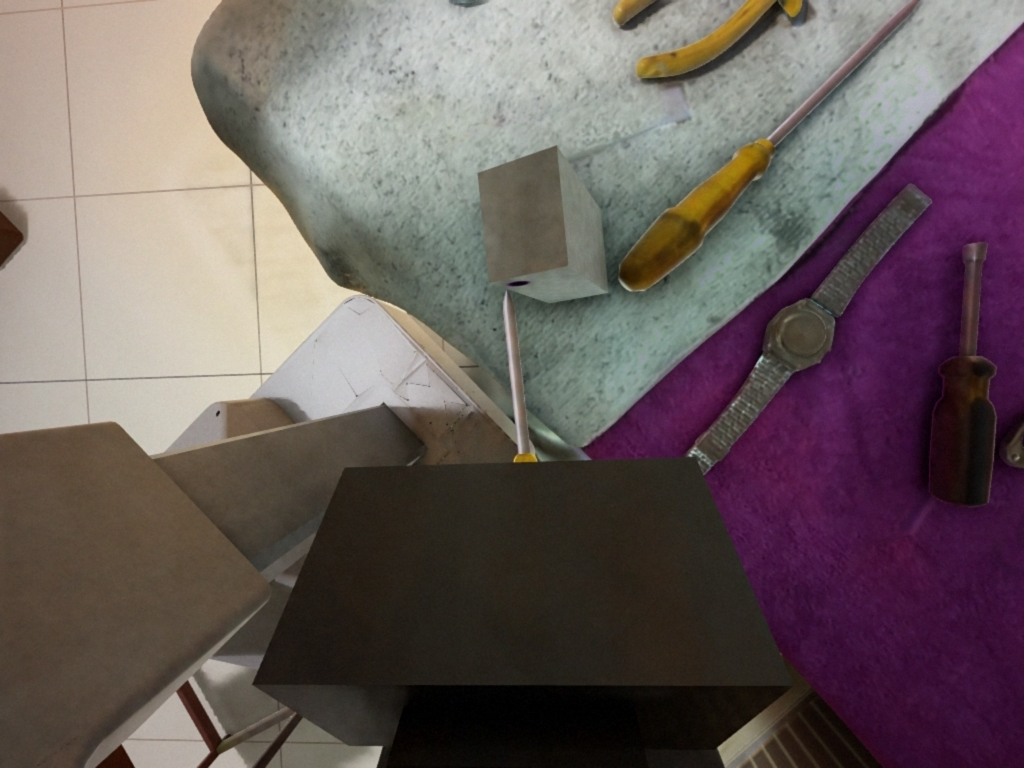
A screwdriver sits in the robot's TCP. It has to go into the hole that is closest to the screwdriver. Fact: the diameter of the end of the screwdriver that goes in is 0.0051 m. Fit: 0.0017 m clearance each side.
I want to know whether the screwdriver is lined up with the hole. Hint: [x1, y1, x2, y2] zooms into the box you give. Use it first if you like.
[450, 260, 550, 360]
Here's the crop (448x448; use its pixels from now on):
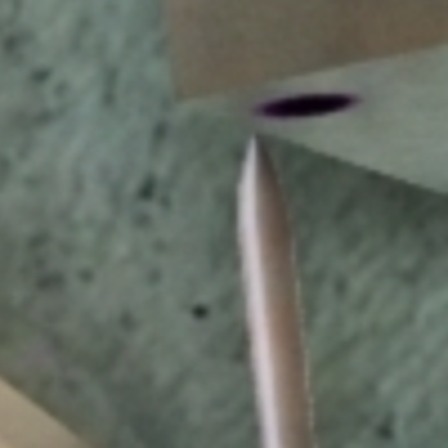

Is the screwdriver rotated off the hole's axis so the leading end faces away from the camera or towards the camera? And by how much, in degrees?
away, 6°

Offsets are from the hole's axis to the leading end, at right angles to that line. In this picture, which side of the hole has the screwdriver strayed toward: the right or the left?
It has strayed toward the left.

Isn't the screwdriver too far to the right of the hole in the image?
No

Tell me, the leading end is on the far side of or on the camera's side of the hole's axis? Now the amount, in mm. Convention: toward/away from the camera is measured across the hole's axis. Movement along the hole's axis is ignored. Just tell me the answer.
far side, 1.7 mm

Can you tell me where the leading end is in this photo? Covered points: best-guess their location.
(255, 135)

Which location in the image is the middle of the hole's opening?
(307, 106)

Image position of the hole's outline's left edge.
(262, 111)

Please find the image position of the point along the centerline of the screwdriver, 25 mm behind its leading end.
(281, 391)

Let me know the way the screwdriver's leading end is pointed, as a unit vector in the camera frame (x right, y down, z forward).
[-0.10, -0.99, 0.08]

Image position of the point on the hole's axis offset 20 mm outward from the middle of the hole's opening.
(328, 316)

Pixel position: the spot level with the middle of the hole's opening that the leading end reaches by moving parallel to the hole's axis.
(253, 116)

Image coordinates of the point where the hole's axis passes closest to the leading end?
(309, 125)
